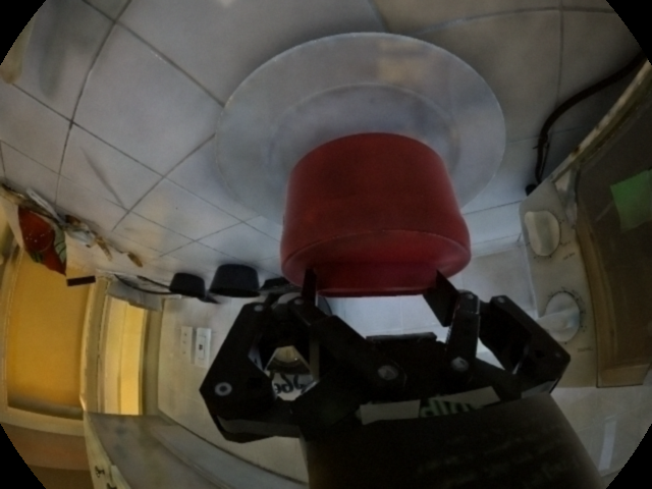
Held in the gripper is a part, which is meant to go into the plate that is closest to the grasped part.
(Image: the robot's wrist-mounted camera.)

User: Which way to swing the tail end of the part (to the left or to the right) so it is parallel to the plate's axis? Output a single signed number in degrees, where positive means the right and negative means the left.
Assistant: -1
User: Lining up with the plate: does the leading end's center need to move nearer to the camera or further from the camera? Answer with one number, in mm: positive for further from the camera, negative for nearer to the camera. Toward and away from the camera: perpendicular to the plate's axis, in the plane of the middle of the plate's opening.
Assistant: -9
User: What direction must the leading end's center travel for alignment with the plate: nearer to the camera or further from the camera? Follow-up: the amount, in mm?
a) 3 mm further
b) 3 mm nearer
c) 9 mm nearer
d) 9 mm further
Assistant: c
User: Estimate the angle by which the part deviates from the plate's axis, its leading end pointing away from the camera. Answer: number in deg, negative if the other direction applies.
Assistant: 1
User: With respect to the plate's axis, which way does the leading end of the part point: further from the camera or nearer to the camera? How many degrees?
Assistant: Further, 1°
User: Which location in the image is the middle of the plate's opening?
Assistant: (363, 176)
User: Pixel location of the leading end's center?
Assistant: (368, 193)
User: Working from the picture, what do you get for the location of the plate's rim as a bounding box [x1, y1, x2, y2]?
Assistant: [220, 45, 500, 235]
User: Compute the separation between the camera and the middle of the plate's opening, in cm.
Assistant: 18.7 cm
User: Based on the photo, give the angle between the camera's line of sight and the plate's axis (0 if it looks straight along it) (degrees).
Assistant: 52°
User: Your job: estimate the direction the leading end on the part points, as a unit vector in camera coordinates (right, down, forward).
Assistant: [0.00, -0.91, 0.41]
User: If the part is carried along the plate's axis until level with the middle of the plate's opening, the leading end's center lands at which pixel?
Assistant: (367, 182)
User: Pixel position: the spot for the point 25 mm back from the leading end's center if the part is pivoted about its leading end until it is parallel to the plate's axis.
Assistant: (371, 223)
